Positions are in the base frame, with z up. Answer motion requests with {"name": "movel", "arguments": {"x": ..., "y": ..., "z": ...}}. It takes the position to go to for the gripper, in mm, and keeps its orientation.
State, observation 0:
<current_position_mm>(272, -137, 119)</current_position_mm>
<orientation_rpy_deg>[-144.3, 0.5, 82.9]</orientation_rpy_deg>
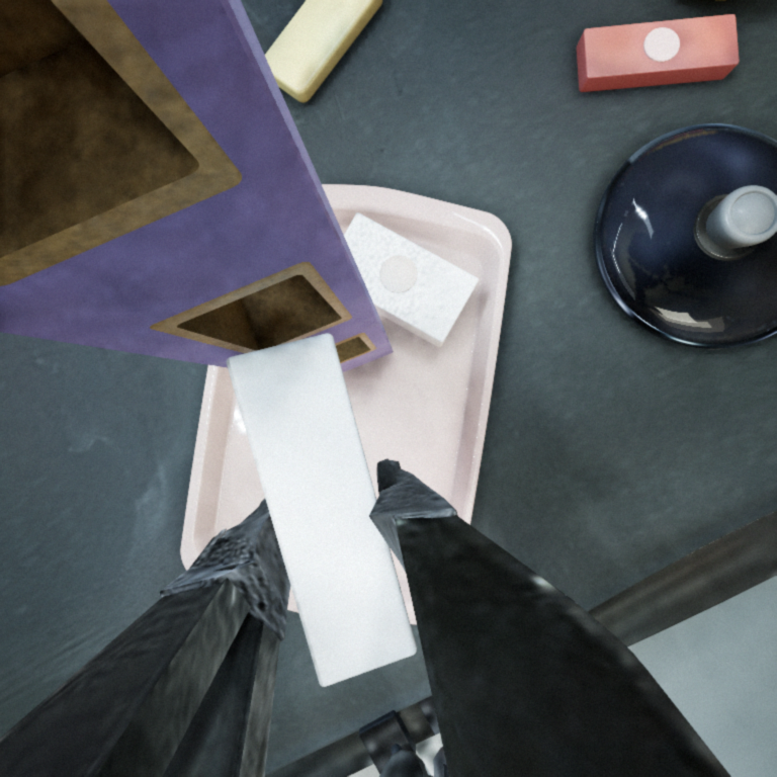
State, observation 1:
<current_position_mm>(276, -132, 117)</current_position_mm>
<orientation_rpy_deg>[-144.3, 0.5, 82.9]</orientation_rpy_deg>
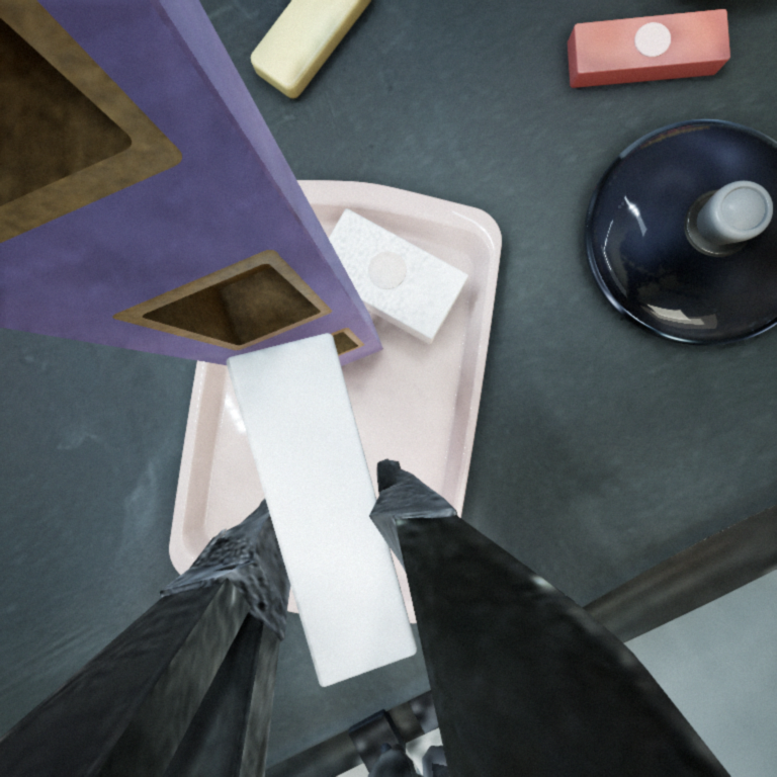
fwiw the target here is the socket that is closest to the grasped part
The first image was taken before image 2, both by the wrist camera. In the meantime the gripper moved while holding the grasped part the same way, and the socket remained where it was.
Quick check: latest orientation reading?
[-144.3, 0.5, 82.9]
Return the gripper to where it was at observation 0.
{"name": "movel", "arguments": {"x": 272, "y": -137, "z": 119}}
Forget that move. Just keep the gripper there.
{"name": "movel", "arguments": {"x": 276, "y": -132, "z": 117}}
